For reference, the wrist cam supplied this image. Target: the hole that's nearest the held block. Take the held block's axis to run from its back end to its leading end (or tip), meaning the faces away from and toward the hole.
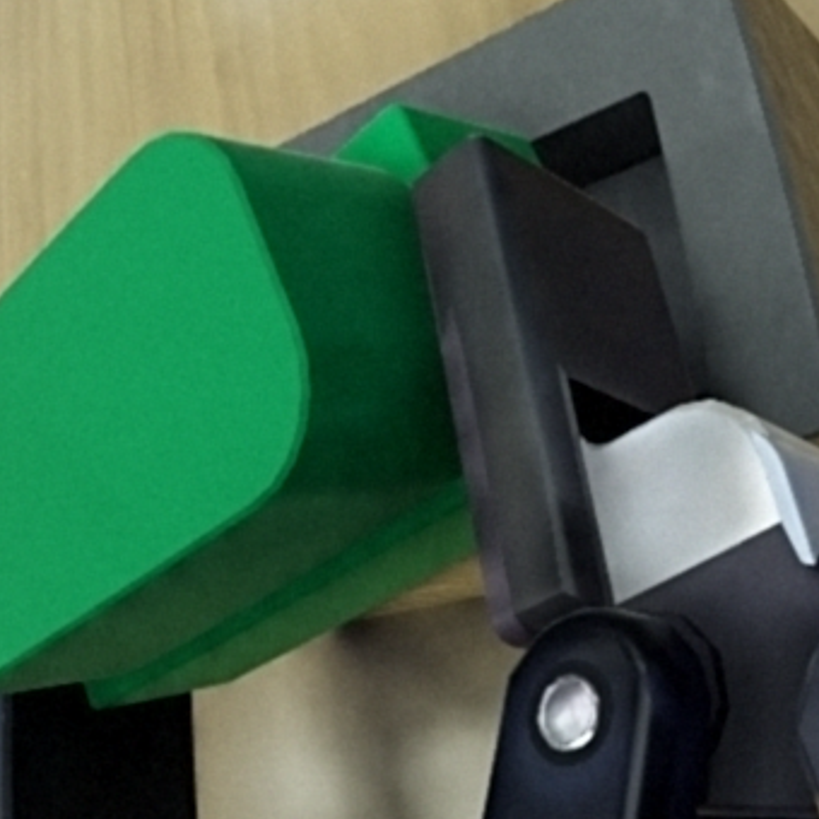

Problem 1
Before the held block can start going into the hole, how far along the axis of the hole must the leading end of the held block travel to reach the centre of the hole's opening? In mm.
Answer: 10 mm
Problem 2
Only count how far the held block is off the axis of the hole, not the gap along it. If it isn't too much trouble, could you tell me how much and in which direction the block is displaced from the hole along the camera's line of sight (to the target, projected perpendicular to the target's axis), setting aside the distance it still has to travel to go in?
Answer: 5 mm toward the camera
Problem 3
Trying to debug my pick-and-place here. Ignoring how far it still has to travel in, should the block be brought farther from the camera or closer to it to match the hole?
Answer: Farther
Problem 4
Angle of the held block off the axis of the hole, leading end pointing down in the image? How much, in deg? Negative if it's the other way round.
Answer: -11
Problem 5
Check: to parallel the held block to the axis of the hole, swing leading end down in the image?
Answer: Yes
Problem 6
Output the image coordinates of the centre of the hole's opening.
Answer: (419, 329)
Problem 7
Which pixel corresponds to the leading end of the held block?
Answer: (360, 441)
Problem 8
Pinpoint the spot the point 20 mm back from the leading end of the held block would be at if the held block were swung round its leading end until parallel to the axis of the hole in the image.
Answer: (217, 404)
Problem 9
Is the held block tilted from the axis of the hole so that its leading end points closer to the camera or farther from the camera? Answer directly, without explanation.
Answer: Farther
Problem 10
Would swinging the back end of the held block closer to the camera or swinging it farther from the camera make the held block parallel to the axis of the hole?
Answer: Farther
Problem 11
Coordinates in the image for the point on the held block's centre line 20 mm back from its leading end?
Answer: (213, 448)
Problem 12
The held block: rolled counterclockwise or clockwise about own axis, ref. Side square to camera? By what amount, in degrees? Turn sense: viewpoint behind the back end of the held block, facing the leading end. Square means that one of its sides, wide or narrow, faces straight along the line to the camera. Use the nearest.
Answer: 25° counterclockwise
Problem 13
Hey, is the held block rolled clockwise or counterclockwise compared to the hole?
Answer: Counterclockwise
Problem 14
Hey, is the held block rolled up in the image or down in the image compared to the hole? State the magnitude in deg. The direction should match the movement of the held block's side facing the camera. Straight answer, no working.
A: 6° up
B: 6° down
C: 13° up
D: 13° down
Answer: C
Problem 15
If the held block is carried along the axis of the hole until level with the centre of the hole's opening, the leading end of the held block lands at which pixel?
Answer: (420, 455)
